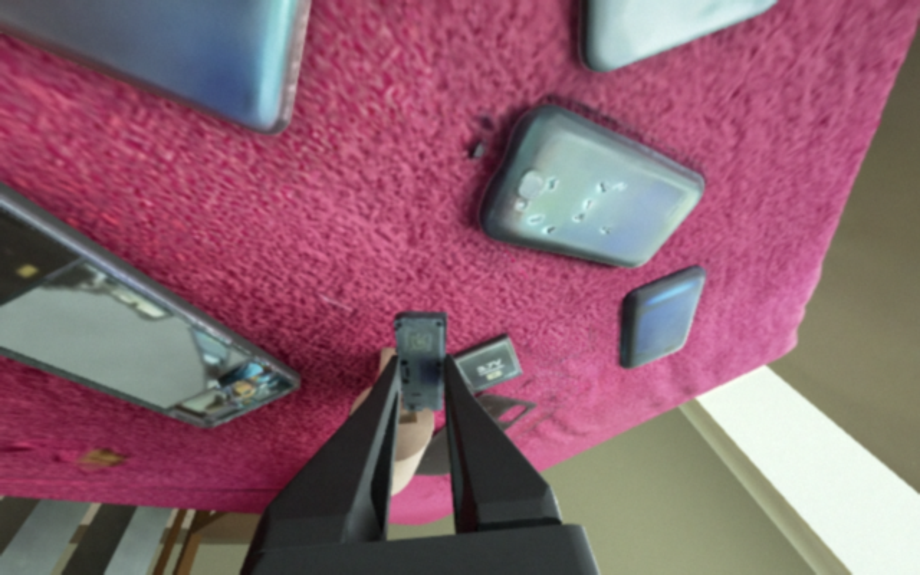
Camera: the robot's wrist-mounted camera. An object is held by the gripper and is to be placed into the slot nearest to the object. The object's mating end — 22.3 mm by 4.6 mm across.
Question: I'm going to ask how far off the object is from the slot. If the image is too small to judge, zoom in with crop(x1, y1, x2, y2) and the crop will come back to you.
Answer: crop(350, 250, 570, 470)
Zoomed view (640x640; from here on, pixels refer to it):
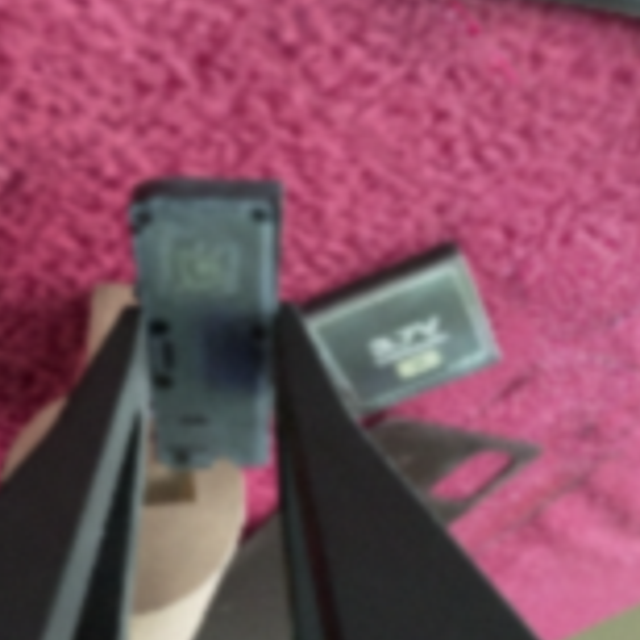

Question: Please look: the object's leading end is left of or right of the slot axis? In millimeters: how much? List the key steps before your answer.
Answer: Leading end at (214, 460), slot at (126, 487)
Gap along the axis ≈ 7.4 mm
Pushed straight in, it lands at (205, 481)
Its miss has a component of 73.0 px right
Scale that way ≈ 5.34 px/mm
Offset = 73.0 / 5.34 = 13.7 mm
=> right, 13.7 mm

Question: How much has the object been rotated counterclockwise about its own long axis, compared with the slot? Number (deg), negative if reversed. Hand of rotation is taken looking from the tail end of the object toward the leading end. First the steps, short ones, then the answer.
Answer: Across its leading end, its midline runs from (164, 459) to (263, 461)
Matched to the slot, that would run from (164, 469) to (262, 451)
So it's rolled about 14° clockwise
=> -14

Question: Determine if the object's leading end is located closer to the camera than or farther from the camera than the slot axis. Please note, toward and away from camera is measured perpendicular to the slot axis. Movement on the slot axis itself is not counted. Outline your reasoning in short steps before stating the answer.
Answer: Leading end at (214, 460), slot at (126, 487)
Gap along the axis ≈ 7.4 mm
Pushed straight in, it lands at (205, 481)
Its miss has a component of 31.2 px farther from the camera
Scale that way ≈ 5.12 px/mm
Offset = 31.2 / 5.12 = 6.1 mm
=> farther

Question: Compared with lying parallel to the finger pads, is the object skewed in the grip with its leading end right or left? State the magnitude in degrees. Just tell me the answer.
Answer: 0 degrees

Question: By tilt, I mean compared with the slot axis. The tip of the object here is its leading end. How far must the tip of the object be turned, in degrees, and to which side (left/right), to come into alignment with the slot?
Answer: 14 degrees, left
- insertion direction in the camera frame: [-0.29, 0.77, 0.57]
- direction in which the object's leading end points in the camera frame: [-0.05, 0.82, 0.58]
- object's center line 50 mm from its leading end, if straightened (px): (285, 282)
